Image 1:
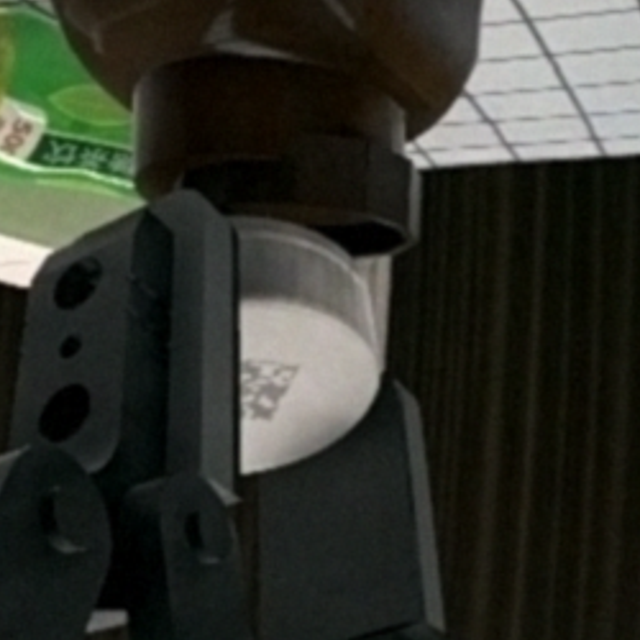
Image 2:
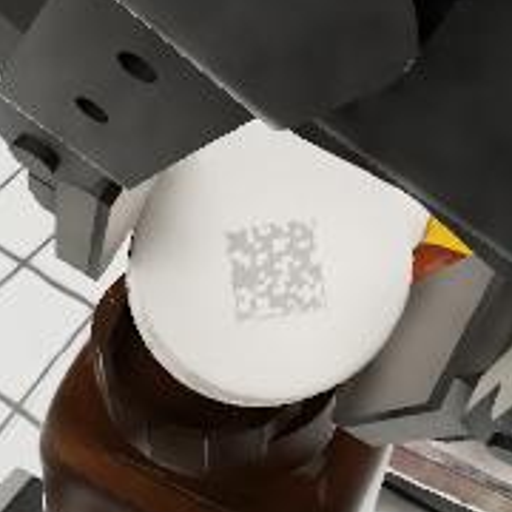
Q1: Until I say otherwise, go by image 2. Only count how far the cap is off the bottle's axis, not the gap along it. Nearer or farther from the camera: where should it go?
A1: nearer
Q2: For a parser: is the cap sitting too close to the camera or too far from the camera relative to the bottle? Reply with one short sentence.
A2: It is too far from the camera.
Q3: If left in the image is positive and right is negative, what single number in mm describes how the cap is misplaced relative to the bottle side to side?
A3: -7.0 mm
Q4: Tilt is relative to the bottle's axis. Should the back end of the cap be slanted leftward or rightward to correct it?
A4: It should be slanted leftward.
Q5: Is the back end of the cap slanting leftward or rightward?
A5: It slants rightward.
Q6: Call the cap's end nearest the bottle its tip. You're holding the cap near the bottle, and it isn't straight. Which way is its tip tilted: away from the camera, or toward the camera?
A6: away
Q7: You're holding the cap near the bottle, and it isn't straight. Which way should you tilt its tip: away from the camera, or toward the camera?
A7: toward
